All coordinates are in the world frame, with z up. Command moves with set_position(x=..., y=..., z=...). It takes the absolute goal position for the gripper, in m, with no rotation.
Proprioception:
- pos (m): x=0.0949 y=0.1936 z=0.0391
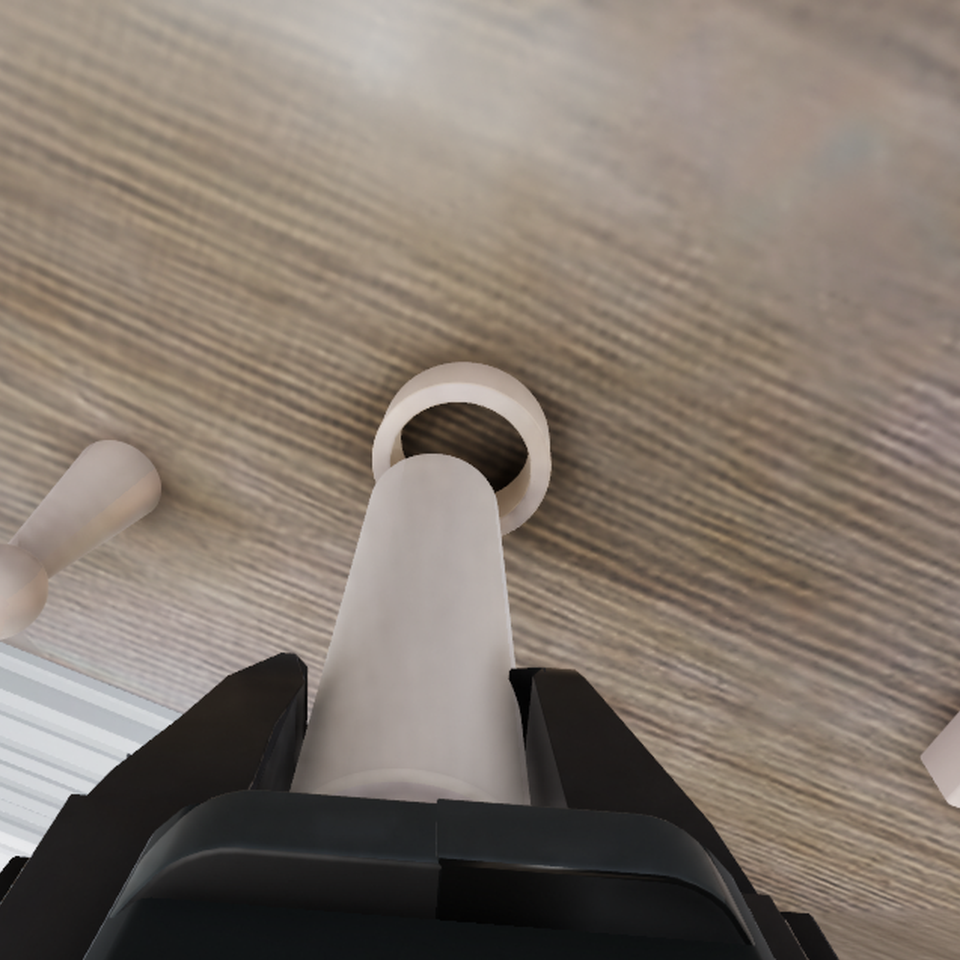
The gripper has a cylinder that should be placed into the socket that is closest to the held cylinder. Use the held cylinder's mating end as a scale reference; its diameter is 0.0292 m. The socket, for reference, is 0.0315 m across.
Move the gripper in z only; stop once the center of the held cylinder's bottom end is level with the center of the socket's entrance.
set_position(x=0.0949, y=0.1936, z=0.0338)
